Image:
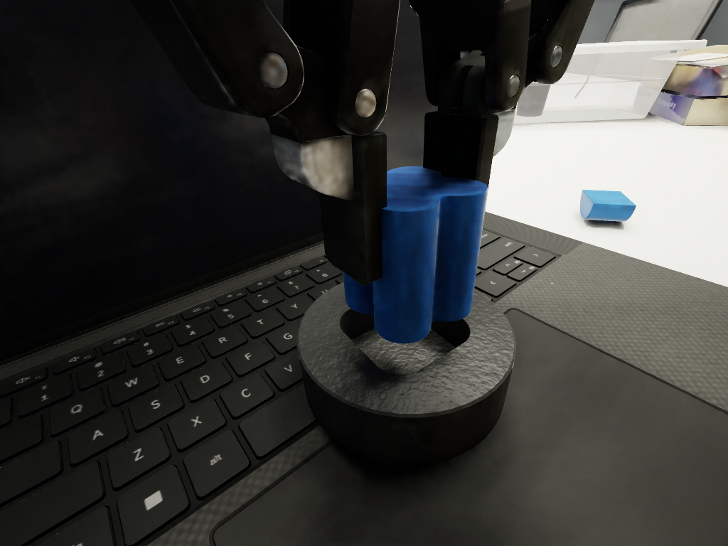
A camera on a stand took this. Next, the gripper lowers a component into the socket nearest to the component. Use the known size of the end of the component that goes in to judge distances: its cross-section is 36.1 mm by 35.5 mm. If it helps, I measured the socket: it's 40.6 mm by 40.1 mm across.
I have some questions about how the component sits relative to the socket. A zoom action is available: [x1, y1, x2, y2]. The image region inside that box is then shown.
[270, 100, 600, 430]
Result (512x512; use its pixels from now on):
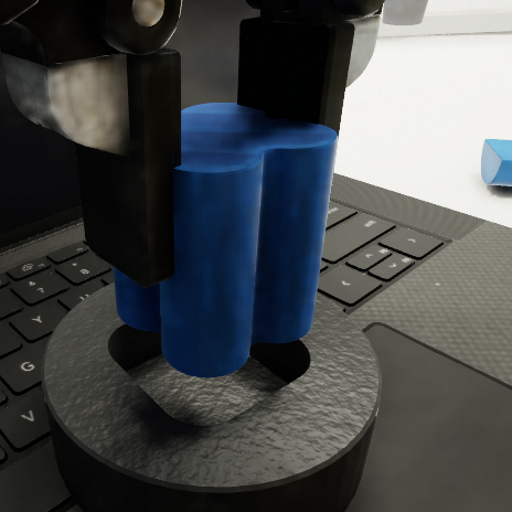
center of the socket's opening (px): [206, 348]
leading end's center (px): [211, 313]
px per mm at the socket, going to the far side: 2.7
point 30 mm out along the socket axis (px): [208, 238]
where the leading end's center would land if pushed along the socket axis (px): [210, 359]
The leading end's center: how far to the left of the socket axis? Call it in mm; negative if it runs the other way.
-1
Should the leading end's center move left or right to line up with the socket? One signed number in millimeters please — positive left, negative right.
1
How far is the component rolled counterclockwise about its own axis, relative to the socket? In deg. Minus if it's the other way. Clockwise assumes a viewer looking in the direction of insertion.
-2
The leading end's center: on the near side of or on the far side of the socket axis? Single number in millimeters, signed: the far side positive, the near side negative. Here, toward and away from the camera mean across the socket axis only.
-4
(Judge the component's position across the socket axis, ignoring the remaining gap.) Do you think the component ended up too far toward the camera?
Yes
